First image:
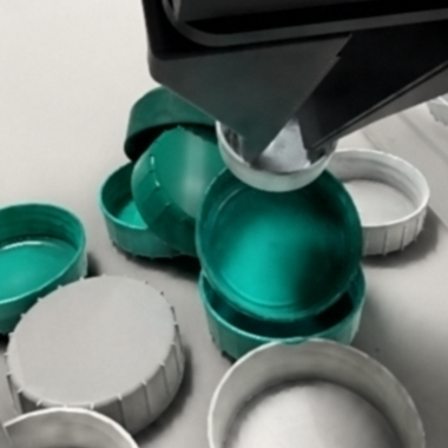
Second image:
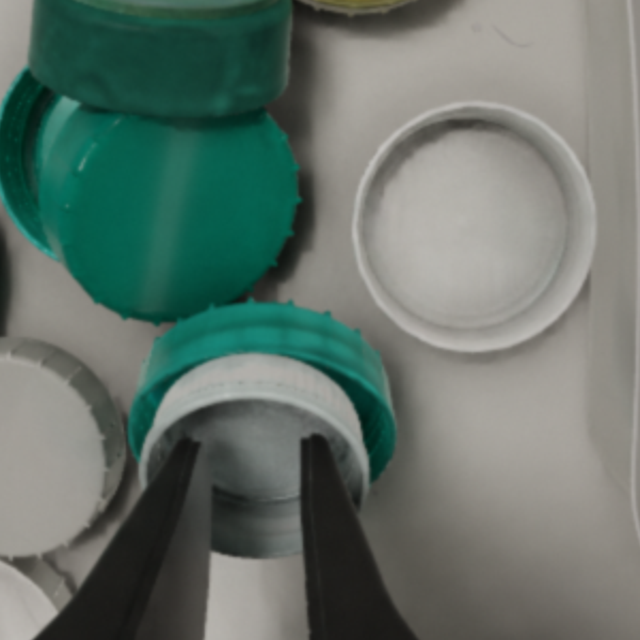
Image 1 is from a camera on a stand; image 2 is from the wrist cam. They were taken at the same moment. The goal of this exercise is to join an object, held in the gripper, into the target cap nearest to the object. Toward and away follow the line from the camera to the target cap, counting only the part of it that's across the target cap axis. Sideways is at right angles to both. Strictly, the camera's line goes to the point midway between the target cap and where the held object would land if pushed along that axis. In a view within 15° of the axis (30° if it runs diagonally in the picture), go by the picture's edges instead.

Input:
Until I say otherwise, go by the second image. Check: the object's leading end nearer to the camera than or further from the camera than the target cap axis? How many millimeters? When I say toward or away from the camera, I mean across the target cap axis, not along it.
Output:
Nearer, 18 mm

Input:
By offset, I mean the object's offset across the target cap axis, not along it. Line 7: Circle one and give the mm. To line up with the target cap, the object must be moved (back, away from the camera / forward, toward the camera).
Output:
Back, away from the camera, 18 mm

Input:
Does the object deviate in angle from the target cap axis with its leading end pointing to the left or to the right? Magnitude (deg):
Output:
Right, 1°

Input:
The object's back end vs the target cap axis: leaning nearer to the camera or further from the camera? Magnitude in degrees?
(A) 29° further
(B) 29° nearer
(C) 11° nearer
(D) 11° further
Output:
C

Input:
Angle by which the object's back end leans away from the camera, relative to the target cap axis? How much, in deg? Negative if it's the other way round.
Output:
-11
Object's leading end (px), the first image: (273, 145)
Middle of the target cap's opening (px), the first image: (279, 230)
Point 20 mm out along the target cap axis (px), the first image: (295, 205)
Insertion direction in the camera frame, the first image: [-0.08, 0.45, 0.89]
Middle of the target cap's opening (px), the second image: (261, 444)
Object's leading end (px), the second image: (258, 429)
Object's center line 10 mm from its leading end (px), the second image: (253, 483)
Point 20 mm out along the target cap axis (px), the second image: (255, 560)
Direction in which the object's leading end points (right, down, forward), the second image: [0.09, -0.63, 0.77]
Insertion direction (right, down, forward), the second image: [0.07, -0.77, 0.64]
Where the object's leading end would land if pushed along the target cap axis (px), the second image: (261, 366)
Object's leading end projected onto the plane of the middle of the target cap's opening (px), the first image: (267, 162)

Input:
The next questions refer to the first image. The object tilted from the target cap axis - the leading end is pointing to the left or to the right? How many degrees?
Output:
Right, 7°

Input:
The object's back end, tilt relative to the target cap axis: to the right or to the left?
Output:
Left
